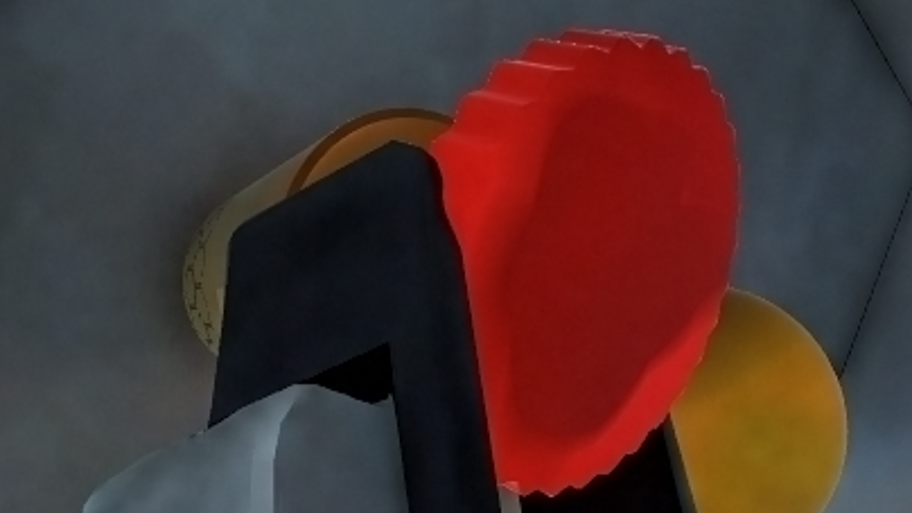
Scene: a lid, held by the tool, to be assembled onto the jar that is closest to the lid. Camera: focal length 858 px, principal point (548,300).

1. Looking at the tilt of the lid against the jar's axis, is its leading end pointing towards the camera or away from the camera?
towards
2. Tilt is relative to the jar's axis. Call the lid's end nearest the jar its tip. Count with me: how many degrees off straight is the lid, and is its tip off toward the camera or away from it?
8 degrees, toward the camera.
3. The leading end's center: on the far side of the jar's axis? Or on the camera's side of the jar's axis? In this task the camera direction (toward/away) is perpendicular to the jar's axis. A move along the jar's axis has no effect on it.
camera's side
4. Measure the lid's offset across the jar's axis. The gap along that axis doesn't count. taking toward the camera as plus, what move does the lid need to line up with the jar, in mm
-3 mm
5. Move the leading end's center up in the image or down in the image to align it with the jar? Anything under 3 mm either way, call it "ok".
ok
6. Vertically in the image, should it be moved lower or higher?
Higher
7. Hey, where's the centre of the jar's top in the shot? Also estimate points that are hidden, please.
(428,264)
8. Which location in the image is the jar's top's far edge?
(548,251)
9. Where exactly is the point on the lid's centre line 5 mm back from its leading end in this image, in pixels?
(599,272)
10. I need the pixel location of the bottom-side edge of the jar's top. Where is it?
(448,420)
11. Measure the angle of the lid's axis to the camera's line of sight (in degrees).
52°
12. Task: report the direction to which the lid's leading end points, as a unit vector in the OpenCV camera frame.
[-0.74, -0.27, 0.62]
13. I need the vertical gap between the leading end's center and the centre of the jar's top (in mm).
32 mm
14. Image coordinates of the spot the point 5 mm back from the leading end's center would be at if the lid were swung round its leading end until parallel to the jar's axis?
(595,258)
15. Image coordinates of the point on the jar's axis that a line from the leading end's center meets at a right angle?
(580,245)
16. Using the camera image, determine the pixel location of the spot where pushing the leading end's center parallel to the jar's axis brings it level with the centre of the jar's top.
(414,277)
